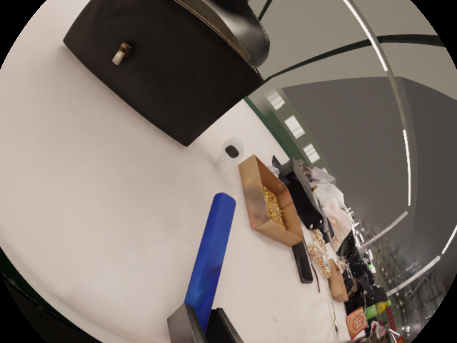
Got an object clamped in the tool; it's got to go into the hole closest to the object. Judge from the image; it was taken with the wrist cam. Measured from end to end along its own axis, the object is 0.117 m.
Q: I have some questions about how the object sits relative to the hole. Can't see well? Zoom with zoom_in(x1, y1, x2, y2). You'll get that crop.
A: zoom_in(150, 100, 310, 260)
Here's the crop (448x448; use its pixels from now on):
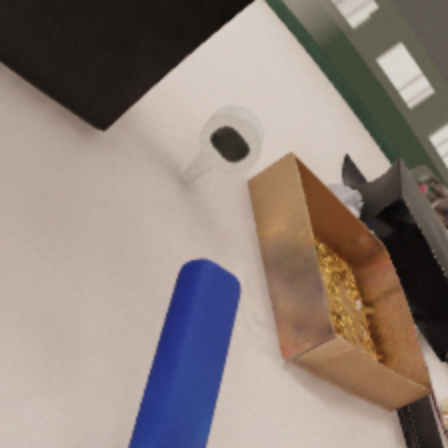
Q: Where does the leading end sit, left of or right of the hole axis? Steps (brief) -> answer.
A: Leading end at (213, 266), hole at (230, 144)
Gap along the axis ≈ 118.8 mm
Pushed straight in, it lands at (250, 138)
Its miss has a component of 17.3 px right
Scale that way ≈ 1.91 px/mm
Offset = 17.3 / 1.91 = 9.1 mm
=> Right
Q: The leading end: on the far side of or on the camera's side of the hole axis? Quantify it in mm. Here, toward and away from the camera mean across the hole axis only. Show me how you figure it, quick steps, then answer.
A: Leading end at (213, 266), hole at (230, 144)
Gap along the axis ≈ 118.8 mm
Pushed straight in, it lands at (250, 138)
Its miss has a component of 12.9 px towards the camera
Scale that way ≈ 1.79 px/mm
Offset = 12.9 / 1.79 = 7.2 mm
=> Camera's side, 7.2 mm
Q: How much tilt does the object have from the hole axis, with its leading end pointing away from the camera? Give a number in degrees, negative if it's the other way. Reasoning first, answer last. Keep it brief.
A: If it were straight, the object would be seen about 36° from end-on
It's seen about 62° from end-on
Its rear end leans 62 - 36 = 26° away from the camera, so its leading end points towards the camera
=> -26
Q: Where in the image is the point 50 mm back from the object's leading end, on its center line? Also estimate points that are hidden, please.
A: (171, 429)
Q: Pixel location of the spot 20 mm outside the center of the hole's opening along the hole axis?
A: (224, 158)
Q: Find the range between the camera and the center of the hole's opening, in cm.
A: 25.4 cm
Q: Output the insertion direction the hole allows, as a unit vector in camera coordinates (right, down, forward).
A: [0.15, -0.44, 0.89]
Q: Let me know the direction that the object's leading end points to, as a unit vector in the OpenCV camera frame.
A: [0.21, -0.79, 0.58]
